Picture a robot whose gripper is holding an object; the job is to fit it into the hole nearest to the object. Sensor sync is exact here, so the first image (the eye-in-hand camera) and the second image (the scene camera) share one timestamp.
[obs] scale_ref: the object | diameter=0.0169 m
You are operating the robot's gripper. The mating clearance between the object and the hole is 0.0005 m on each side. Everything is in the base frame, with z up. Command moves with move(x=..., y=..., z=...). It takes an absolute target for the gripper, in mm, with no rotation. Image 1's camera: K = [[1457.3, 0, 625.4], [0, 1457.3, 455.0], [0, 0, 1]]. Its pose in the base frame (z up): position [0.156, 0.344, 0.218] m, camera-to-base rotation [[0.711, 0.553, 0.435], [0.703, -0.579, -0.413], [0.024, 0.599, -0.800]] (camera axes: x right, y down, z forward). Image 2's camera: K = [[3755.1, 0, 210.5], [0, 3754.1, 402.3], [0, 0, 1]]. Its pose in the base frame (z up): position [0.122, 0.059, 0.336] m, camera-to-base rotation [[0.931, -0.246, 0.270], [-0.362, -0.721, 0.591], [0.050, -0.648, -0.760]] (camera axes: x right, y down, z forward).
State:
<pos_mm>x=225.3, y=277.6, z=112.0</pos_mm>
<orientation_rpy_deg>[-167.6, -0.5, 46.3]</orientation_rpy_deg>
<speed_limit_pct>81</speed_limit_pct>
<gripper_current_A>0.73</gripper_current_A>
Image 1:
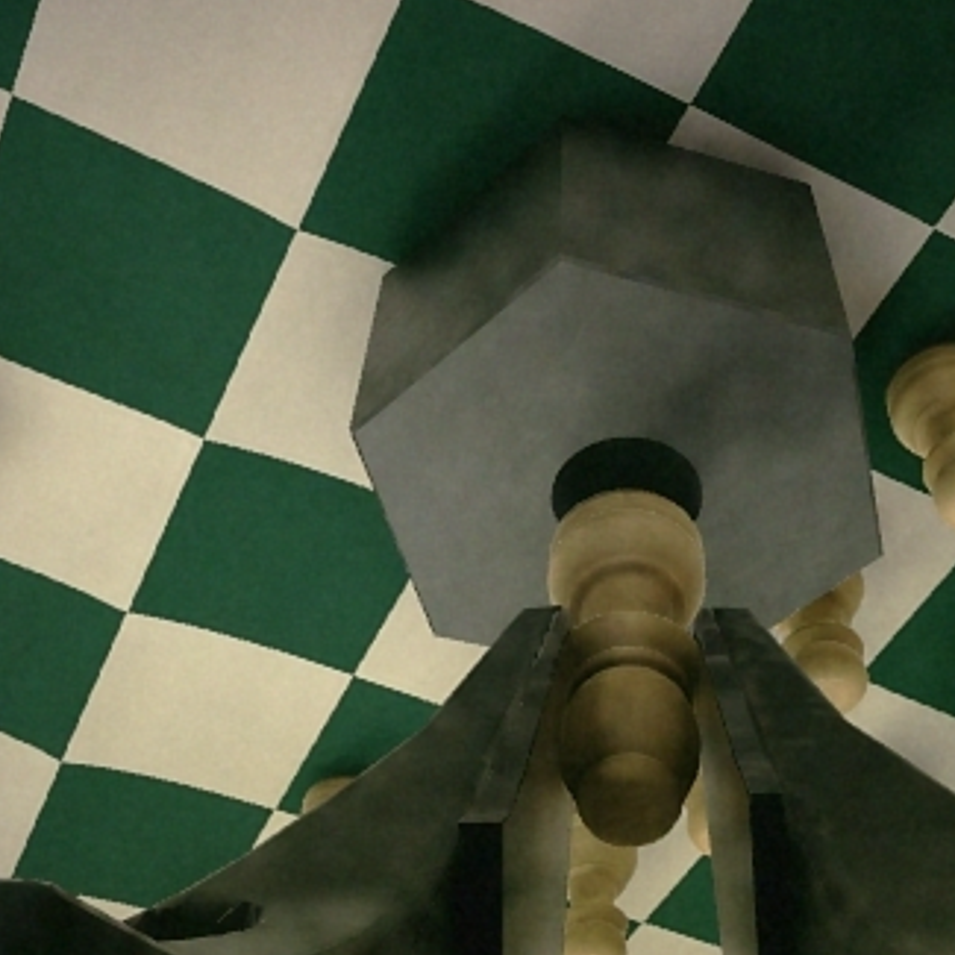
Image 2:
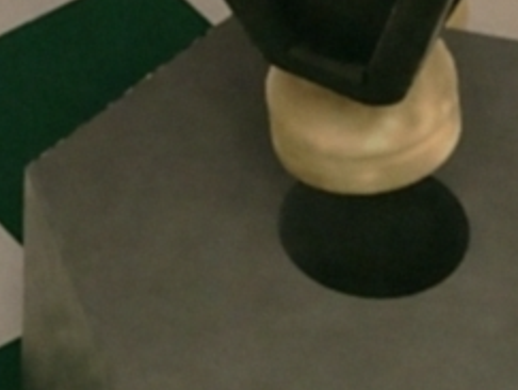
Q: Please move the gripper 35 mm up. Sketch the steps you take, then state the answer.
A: Now at x=225.3, y=277.6, z=112.0
Move by x=0.0, y=0.0, z=35.0
x: 225.3 + 0.0 = 225.3
y: 277.6 + 0.0 = 277.6
z: 112.0 + 35.0 = 147.0
=> move(x=225.3, y=277.6, z=147.0)
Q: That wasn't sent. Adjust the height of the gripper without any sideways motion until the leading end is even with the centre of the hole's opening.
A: move(x=225.3, y=277.6, z=99.9)
